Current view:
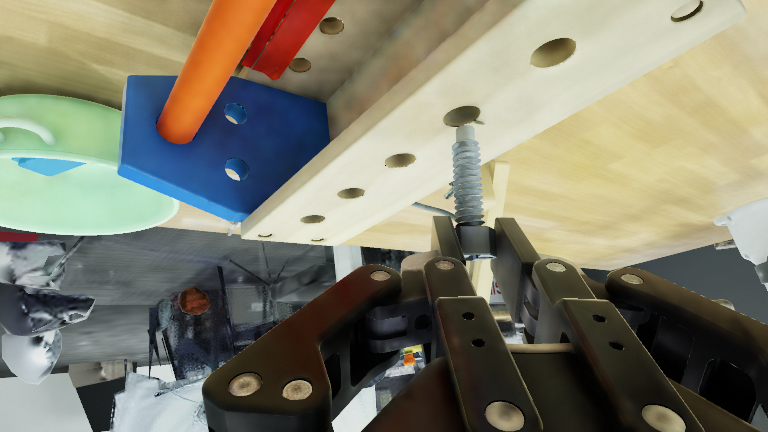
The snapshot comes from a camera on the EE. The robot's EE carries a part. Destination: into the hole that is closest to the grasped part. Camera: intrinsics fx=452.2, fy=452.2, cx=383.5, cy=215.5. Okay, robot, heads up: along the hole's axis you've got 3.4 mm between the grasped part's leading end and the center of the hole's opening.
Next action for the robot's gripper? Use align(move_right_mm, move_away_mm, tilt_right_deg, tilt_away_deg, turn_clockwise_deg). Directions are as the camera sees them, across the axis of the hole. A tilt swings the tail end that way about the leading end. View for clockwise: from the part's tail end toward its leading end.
align(-0.1, -3.4, 8, -5, 0)
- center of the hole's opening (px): [462, 116]
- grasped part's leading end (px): [464, 128]
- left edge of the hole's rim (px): [443, 121]
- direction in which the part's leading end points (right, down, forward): [-0.01, -0.97, 0.22]
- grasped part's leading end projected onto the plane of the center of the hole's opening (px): [463, 120]
